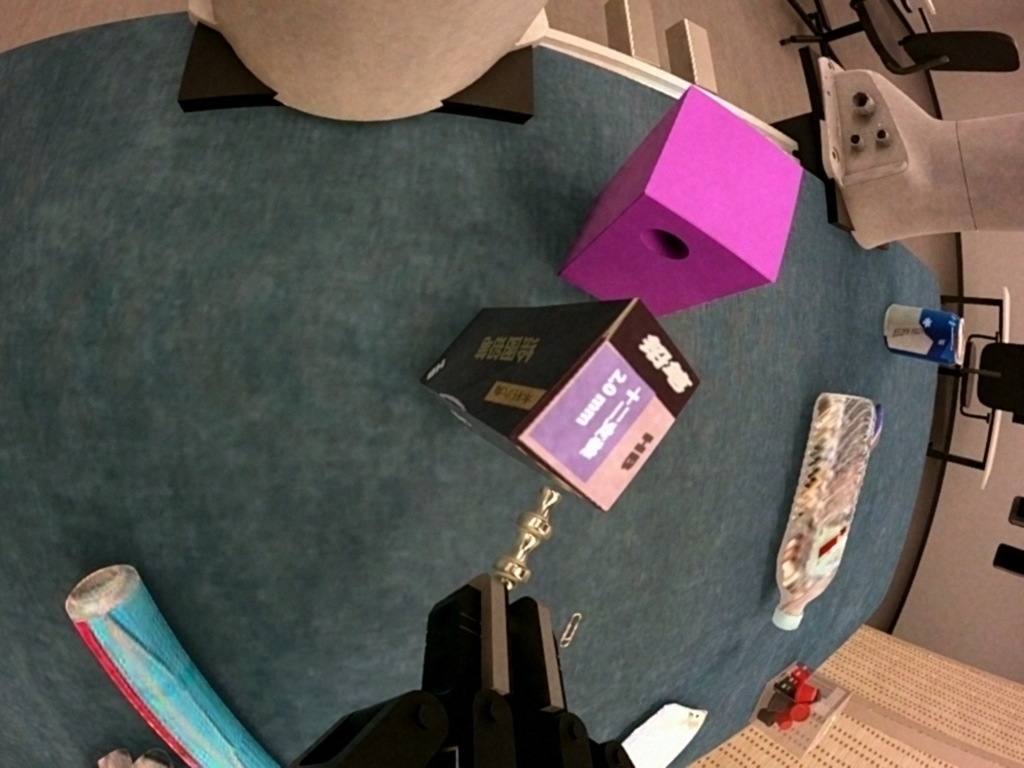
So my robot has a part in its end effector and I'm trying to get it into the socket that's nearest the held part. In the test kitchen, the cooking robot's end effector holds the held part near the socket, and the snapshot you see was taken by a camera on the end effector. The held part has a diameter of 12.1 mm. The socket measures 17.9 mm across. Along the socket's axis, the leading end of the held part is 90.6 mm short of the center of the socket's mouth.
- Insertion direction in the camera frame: [0.44, -0.90, 0.06]
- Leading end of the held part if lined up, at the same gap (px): [551, 491]
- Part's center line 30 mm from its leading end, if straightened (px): [512, 567]

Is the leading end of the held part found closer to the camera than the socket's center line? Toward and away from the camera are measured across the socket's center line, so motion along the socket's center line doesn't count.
No

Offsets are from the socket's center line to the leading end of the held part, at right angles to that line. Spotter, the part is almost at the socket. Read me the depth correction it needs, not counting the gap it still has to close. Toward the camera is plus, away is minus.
+6.7 mm
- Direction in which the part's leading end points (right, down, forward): [0.46, -0.78, 0.43]
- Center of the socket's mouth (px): [664, 244]
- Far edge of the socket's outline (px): [660, 255]
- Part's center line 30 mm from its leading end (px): [510, 571]
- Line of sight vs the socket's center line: 62°
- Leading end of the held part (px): [552, 489]

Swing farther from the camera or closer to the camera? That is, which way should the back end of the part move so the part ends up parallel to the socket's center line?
Farther

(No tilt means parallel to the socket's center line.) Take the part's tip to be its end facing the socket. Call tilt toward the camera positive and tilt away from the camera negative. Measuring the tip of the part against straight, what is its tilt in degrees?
-22°
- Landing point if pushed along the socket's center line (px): [661, 252]
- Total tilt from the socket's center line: 22°
